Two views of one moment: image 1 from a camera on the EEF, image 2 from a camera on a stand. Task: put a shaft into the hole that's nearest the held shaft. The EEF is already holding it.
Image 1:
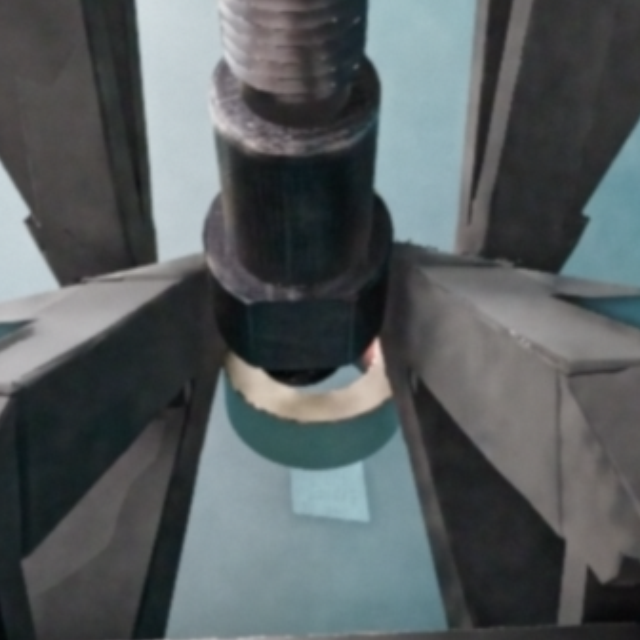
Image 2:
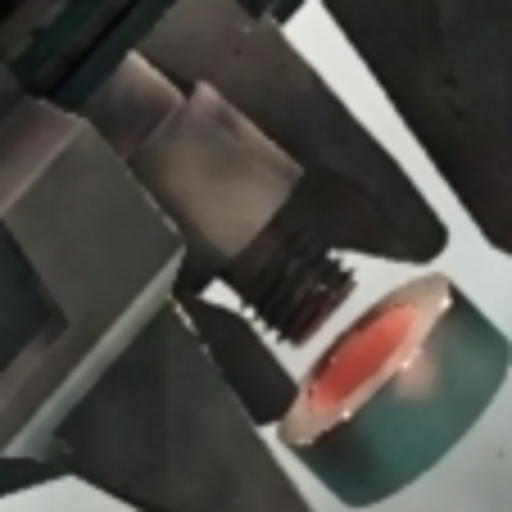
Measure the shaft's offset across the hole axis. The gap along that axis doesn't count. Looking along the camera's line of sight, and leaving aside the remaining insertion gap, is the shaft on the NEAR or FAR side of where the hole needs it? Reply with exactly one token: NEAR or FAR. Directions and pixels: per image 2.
FAR

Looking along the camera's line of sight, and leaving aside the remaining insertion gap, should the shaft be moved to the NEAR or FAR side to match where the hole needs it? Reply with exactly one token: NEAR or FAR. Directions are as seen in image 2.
NEAR

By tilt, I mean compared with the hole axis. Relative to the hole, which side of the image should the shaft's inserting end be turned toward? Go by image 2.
Left

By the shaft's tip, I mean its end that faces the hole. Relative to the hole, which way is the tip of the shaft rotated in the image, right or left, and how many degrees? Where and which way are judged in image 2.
Right, 3.9 degrees

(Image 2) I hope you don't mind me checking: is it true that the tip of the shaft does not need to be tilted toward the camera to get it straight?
Yes
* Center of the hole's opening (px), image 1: (316, 347)
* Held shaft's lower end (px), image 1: (299, 349)
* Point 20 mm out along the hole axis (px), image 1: (318, 234)
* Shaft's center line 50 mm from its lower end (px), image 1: (293, 73)
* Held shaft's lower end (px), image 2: (330, 315)
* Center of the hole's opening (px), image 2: (362, 357)
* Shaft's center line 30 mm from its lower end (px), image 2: (118, 129)
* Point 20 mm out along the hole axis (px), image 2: (231, 226)
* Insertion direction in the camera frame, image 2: [0.67, 0.69, 0.29]
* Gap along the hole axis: 4.3 mm
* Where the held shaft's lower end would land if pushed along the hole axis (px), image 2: (358, 343)
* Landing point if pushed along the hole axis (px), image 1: (299, 371)

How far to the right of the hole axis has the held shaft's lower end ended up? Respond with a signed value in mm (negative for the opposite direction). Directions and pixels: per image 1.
-2.2

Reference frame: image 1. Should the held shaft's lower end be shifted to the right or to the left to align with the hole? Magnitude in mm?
Right, 2.2 mm
